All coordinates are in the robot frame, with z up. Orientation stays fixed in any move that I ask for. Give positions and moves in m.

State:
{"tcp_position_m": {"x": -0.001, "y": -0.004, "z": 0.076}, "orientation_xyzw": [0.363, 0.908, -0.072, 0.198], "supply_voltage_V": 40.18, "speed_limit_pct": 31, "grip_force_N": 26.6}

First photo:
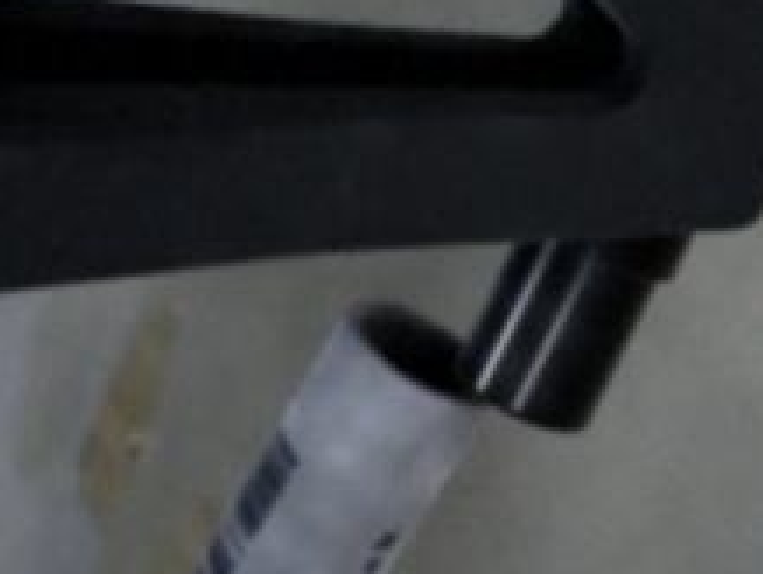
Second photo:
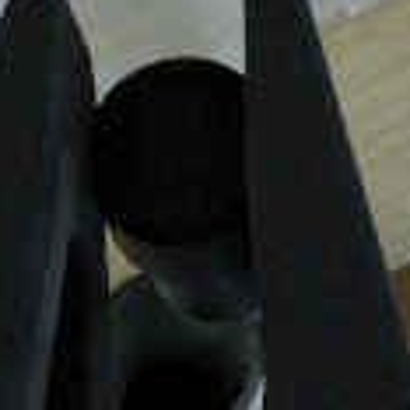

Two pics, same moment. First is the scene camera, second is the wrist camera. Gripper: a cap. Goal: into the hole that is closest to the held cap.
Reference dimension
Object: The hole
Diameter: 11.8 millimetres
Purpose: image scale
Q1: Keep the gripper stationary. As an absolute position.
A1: {"x": -0.001, "y": -0.004, "z": 0.076}
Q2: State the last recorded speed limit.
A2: 31%
